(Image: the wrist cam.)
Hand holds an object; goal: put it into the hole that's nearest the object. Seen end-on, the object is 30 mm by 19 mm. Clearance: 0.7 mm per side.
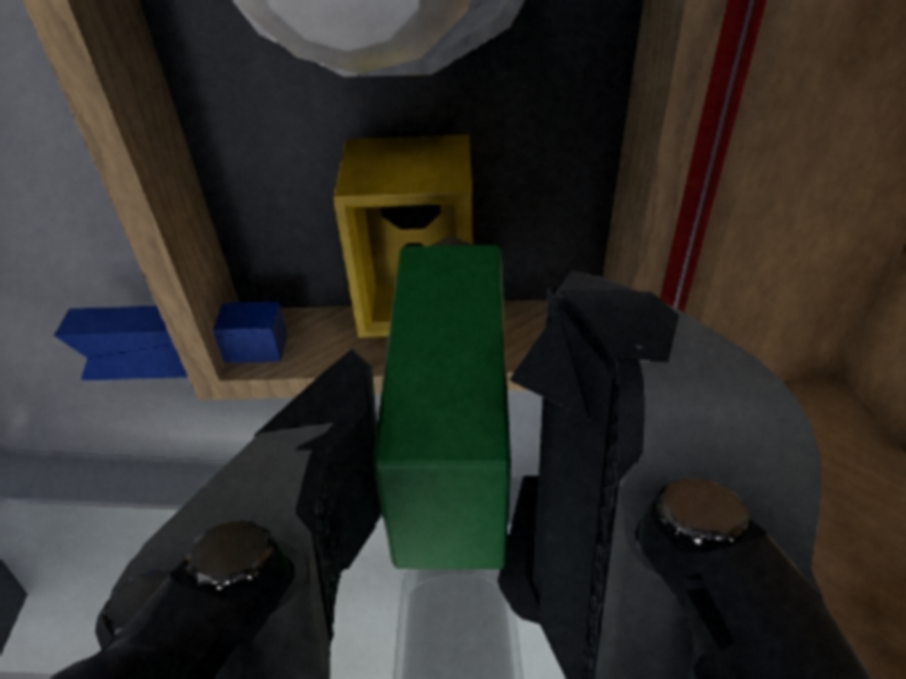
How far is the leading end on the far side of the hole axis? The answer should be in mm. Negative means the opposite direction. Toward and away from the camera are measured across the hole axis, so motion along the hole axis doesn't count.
-2.7

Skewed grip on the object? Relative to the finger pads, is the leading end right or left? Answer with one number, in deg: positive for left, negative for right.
-1

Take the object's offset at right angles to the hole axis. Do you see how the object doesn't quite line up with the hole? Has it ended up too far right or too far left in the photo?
It's ended up too far right.

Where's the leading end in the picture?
[452, 278]

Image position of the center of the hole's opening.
[410, 271]

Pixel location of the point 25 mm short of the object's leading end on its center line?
[449, 366]

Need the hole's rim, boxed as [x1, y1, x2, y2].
[346, 203, 464, 330]

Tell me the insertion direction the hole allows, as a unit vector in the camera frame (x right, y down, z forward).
[-0.01, -0.70, 0.72]

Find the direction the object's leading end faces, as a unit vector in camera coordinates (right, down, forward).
[0.02, -0.70, 0.71]

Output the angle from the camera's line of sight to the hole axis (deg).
39

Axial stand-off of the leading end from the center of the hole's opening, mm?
5.0 mm

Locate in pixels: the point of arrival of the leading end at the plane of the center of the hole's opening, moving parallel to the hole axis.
[452, 262]

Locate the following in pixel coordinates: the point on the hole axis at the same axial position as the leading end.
[409, 287]

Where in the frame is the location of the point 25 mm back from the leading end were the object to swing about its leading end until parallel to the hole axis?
[453, 366]
